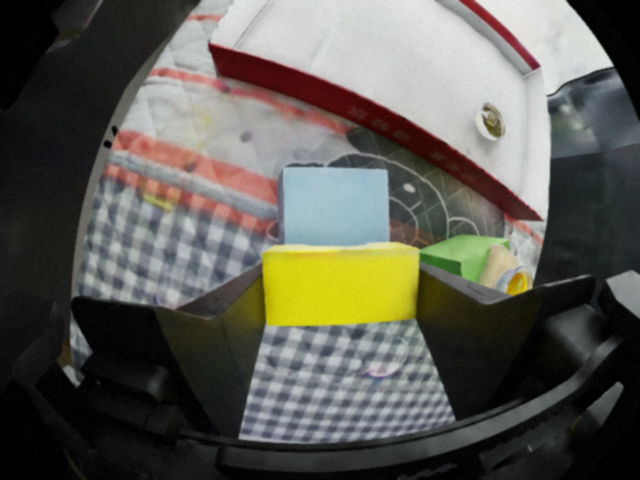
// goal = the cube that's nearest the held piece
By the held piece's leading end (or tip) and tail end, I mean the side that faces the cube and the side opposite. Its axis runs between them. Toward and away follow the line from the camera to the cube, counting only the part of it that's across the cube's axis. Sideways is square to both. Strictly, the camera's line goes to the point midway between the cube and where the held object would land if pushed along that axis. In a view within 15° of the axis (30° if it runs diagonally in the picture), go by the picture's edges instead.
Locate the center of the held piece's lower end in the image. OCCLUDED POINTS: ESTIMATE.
(337, 273)

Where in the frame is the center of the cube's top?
(340, 224)

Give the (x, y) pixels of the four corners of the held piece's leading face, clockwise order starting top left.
(273, 244), (397, 241), (396, 299), (276, 304)

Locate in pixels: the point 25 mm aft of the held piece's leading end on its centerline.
(343, 288)

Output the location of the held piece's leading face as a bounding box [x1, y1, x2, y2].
[273, 241, 397, 304]

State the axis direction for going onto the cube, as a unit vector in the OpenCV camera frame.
[-0.22, -0.08, 0.97]

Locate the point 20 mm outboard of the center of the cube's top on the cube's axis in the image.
(353, 225)

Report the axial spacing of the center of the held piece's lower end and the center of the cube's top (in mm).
15.0 mm

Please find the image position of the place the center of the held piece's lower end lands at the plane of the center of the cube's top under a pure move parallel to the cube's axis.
(329, 268)

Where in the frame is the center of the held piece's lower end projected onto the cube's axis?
(350, 224)

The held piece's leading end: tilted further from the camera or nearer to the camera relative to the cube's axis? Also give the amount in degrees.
Further, 11°

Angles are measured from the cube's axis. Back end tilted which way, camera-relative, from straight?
Toward the camera.

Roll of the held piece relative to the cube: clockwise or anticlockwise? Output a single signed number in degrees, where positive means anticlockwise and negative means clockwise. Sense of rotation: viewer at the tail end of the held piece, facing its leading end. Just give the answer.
-1
